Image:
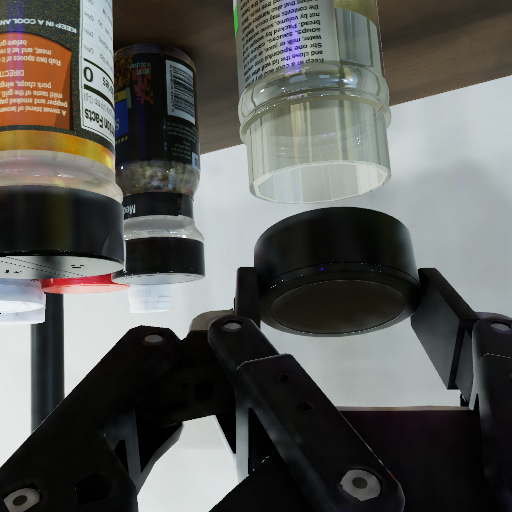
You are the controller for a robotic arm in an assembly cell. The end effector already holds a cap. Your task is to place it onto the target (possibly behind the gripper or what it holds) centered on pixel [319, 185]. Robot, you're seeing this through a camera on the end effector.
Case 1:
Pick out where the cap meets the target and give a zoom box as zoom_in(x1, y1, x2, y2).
zoom_in(170, 110, 420, 360)
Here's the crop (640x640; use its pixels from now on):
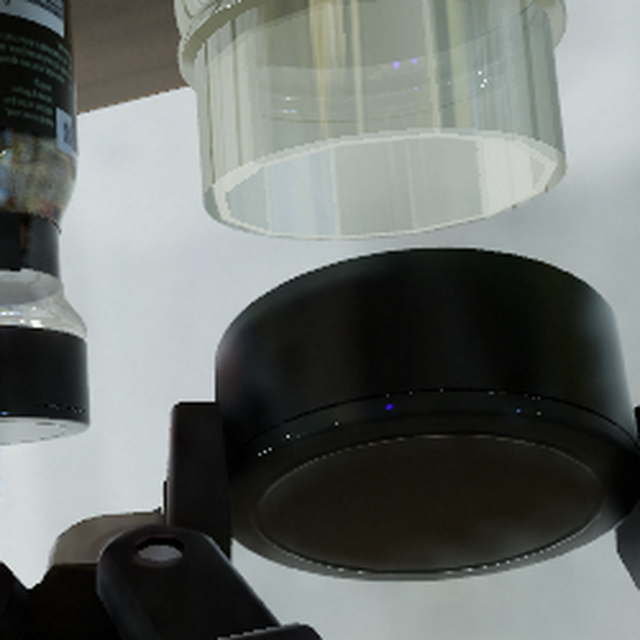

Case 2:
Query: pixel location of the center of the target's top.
(382, 192)

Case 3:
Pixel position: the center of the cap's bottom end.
(413, 361)

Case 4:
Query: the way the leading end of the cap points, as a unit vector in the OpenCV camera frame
[0.00, -0.87, 0.49]

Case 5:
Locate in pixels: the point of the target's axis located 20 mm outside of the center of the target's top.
(394, 331)

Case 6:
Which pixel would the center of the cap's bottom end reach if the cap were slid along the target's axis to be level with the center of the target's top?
(397, 186)

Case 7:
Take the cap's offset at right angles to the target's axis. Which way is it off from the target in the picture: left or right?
Right

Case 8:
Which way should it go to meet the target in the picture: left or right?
Left

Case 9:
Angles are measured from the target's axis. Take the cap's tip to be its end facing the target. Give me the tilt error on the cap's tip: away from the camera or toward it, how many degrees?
Away from the camera, 21°

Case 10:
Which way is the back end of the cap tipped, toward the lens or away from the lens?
Toward the lens
